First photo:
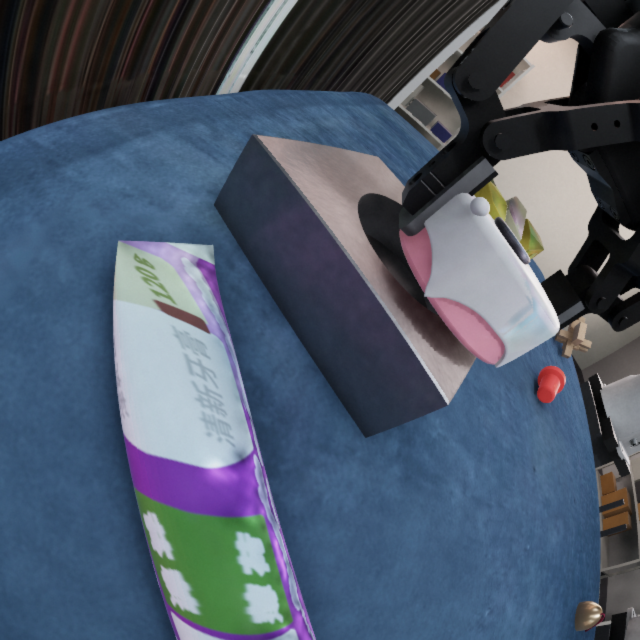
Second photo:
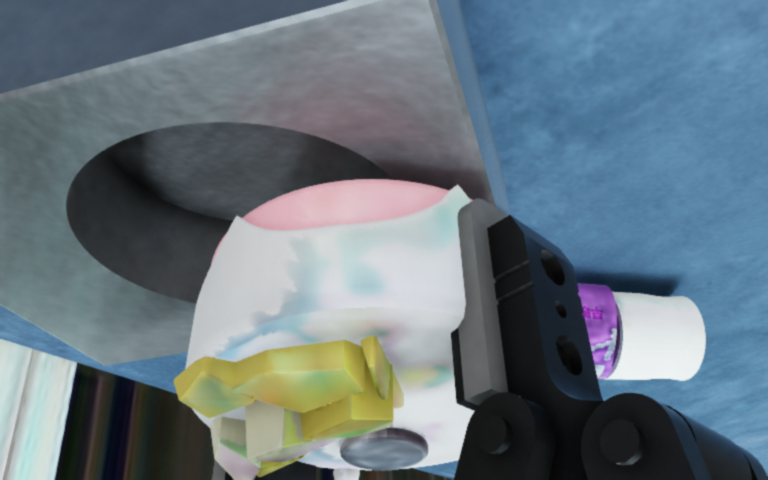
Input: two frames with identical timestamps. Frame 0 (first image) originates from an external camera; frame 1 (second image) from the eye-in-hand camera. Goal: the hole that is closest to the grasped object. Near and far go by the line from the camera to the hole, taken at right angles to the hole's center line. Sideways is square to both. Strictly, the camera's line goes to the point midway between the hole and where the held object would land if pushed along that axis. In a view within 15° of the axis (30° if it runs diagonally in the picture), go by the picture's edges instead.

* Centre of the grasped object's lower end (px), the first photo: (453, 290)
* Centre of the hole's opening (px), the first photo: (419, 251)
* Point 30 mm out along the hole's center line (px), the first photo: (468, 210)
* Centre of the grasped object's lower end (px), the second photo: (372, 279)
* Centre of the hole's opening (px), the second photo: (247, 234)
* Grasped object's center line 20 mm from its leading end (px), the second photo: (372, 363)
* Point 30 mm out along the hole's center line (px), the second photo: (237, 368)
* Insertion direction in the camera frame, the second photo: [-0.04, -0.85, 0.53]
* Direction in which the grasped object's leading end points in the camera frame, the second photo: [-0.01, -0.80, 0.60]
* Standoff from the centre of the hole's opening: 7.9 mm
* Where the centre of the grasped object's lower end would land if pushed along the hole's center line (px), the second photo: (371, 247)
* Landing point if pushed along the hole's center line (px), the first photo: (439, 300)
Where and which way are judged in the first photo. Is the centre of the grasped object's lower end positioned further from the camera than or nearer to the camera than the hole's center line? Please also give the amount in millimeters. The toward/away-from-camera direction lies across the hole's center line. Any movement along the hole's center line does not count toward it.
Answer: 15.6 mm nearer
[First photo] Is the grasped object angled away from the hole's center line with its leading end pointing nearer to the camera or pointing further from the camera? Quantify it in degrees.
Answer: 5° nearer
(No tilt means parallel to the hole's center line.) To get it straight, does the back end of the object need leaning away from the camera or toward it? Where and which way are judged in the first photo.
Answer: Toward the camera
